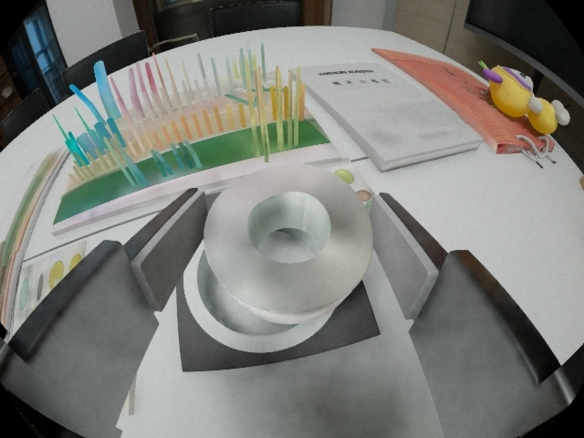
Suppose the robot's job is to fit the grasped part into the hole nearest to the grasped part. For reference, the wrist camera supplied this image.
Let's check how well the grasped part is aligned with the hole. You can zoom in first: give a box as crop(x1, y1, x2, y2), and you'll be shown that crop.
crop(170, 90, 490, 410)
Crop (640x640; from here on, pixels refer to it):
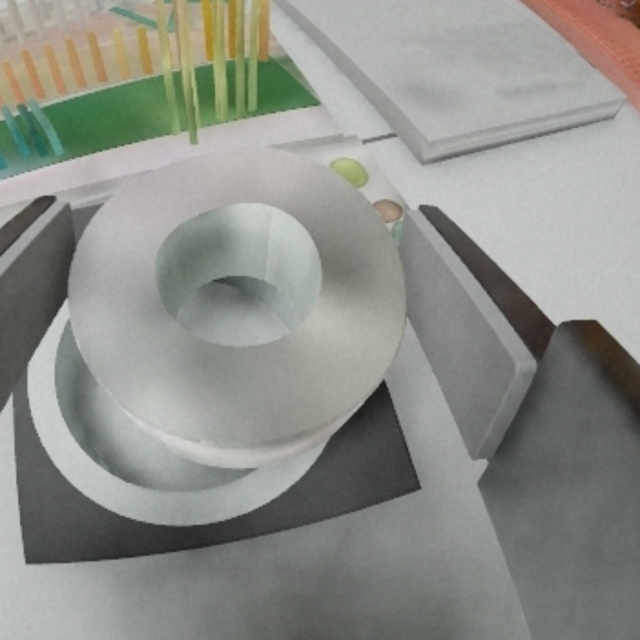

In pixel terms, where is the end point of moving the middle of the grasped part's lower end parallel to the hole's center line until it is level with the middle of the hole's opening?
(239, 341)

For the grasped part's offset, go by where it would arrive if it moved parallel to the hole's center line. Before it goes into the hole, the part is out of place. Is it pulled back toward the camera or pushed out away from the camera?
Pushed out

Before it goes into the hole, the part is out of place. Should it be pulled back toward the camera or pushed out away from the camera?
Pulled back

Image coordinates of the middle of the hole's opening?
(179, 358)

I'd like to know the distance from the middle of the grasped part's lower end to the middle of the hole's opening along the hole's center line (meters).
0.0057 m

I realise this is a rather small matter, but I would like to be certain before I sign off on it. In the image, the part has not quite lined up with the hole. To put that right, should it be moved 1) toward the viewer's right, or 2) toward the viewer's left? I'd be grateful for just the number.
2

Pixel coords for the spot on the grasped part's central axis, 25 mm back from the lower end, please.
(239, 279)

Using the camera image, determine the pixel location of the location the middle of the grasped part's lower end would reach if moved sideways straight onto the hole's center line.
(176, 349)

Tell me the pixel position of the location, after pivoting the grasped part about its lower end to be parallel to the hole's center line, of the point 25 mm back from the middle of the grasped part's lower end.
(235, 278)

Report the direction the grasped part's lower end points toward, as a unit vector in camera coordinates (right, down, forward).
[-0.01, 0.55, 0.84]

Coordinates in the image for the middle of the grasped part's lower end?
(238, 332)

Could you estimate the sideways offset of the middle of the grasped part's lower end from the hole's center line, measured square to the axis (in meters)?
0.0157 m
